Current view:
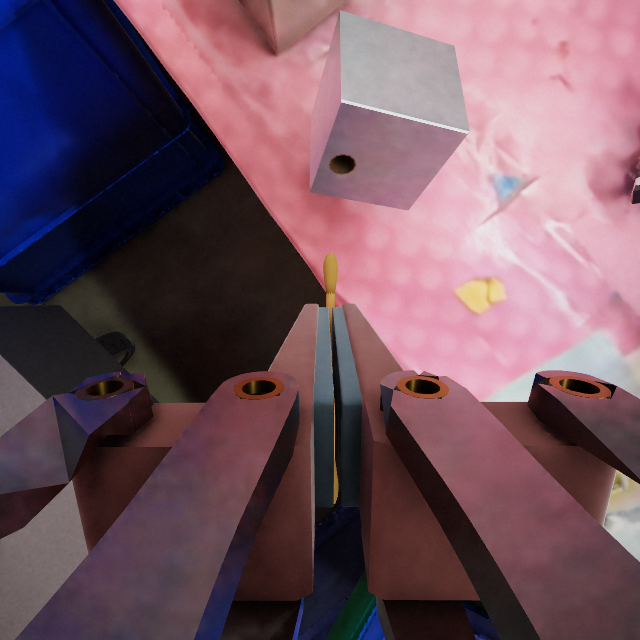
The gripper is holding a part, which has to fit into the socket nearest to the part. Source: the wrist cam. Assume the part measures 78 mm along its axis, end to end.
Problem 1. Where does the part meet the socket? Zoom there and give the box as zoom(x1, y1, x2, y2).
zoom(220, 120, 450, 350)
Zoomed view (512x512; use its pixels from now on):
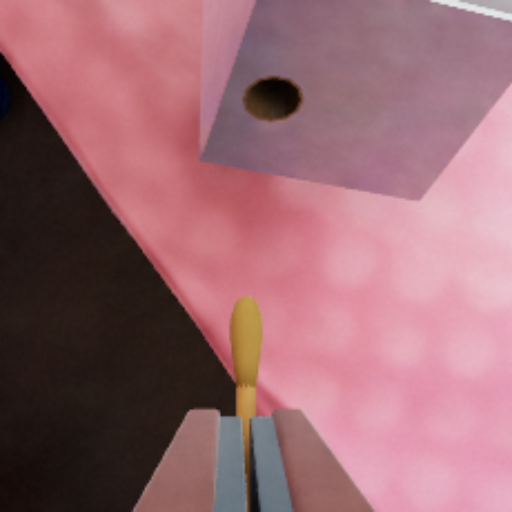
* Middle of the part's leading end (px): (246, 296)
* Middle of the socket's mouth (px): (272, 99)
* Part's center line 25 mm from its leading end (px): (246, 468)
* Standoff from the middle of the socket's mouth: 33.8 mm
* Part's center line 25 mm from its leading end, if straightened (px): (246, 458)
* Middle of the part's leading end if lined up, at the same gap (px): (275, 286)
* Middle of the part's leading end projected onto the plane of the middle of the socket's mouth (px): (246, 113)

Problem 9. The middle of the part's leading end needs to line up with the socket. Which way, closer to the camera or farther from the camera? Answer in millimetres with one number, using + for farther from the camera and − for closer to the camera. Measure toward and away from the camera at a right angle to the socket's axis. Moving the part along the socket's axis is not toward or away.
-2.7

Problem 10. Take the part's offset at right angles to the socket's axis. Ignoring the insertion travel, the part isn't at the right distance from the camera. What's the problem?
It's too far from the camera.

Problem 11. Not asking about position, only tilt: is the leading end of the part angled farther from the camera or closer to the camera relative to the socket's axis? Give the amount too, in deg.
Closer, 14.2°

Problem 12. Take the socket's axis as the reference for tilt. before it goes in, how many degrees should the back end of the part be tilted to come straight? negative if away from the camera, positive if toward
+14.2°
